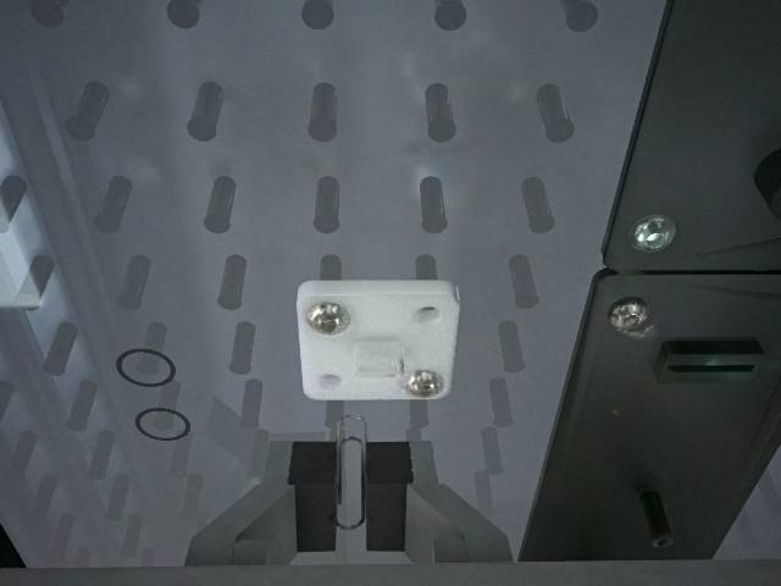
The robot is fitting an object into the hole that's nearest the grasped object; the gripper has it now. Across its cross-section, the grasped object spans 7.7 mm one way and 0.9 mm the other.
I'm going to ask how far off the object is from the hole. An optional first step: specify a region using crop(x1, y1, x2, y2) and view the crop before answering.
crop(250, 300, 490, 540)
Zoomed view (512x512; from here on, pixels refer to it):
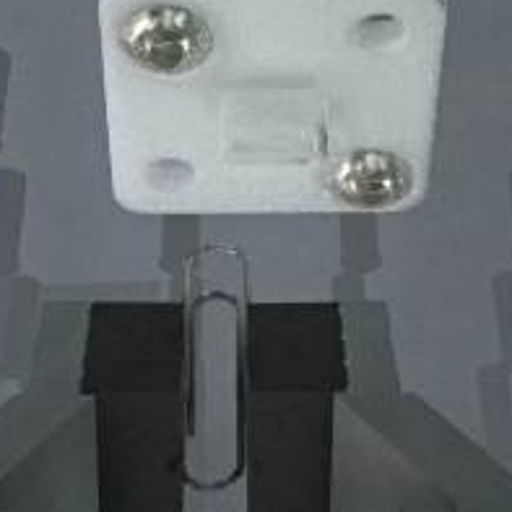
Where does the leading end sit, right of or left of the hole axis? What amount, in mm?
Left, 7 mm
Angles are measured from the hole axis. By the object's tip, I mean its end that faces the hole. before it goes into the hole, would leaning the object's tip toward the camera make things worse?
no
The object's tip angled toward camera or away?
away
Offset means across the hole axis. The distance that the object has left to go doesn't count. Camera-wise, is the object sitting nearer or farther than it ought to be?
farther
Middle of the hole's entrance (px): [274, 147]
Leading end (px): [217, 244]
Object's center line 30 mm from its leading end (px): [215, 453]
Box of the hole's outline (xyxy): [233, 140, 315, 153]
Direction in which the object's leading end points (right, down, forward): [-0.04, -0.56, 0.82]
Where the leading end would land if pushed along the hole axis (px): [217, 158]
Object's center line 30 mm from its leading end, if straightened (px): [214, 482]
